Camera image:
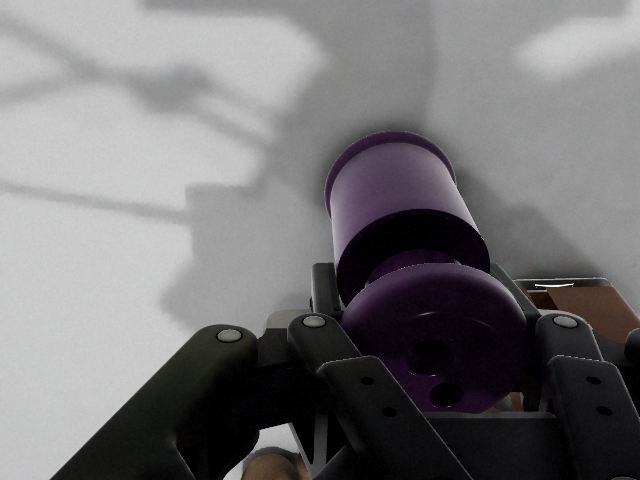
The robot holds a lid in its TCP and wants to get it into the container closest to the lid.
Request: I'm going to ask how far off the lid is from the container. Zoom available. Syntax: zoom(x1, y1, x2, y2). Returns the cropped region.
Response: zoom(250, 120, 550, 420)
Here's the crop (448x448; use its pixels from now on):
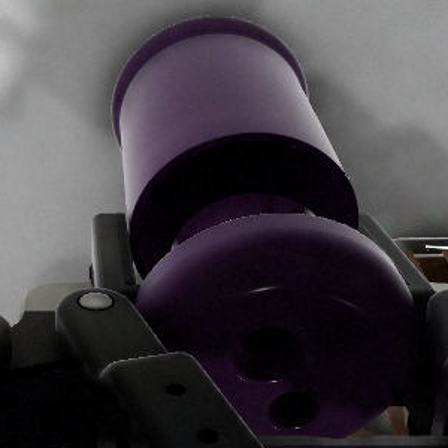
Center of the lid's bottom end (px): (248, 259)
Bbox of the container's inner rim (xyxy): [137, 140, 350, 315]
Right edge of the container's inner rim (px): (349, 206)
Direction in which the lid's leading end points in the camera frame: [-0.02, -0.53, 0.84]
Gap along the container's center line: 4.3 mm
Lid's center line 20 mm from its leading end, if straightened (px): (269, 332)
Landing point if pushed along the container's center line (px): (245, 245)
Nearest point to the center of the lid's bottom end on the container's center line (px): (247, 247)
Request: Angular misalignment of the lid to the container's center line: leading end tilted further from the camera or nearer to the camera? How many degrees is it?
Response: Nearer, 1 degree
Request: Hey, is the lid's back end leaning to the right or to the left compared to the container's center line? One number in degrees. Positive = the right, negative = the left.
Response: -1
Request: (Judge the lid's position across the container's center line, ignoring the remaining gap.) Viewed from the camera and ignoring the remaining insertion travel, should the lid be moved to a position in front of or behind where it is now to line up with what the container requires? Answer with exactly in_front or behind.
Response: in_front
